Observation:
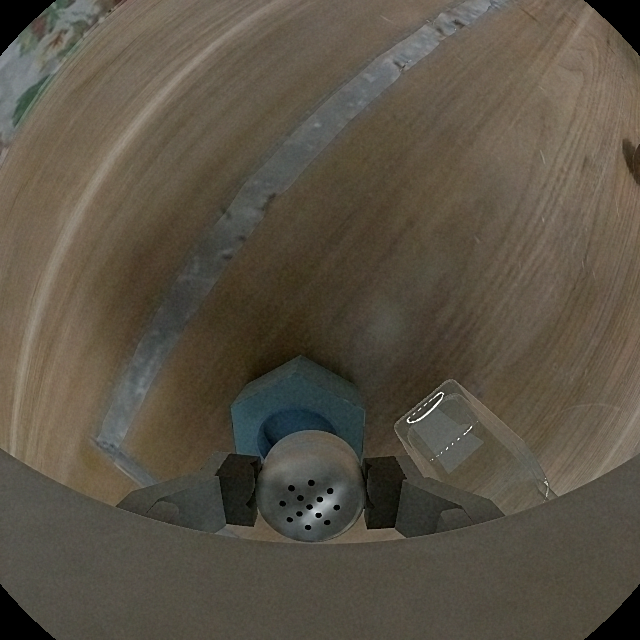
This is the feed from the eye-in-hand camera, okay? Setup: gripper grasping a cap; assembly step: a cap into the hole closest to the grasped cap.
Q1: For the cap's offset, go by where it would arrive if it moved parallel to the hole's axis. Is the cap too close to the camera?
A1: Yes.
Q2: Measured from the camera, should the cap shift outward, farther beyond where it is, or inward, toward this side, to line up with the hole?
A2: Outward
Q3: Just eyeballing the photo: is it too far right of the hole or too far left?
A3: It's too far right.
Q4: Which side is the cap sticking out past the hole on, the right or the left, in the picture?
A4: right
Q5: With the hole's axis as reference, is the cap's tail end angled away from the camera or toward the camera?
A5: Toward
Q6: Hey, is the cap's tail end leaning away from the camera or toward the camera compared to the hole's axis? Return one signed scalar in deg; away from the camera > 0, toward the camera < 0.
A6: -16.1
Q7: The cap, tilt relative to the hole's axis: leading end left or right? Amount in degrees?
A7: 1.5 deg right
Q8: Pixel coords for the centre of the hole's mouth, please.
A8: (297, 444)
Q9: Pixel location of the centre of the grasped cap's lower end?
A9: (312, 476)
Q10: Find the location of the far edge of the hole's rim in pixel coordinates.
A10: (294, 475)
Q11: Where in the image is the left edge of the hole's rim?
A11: (257, 438)
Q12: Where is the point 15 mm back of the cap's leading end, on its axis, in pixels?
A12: (310, 495)
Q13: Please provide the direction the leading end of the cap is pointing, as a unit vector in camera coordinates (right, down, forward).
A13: [0.00, 0.16, 0.99]
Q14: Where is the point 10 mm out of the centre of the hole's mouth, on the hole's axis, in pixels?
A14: (295, 457)
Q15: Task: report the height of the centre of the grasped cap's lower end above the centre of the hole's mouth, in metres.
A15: 0.025
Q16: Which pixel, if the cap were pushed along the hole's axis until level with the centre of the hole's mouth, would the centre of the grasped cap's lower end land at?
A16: (314, 439)
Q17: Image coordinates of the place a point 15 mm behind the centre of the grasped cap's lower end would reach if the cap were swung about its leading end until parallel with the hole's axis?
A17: (310, 506)
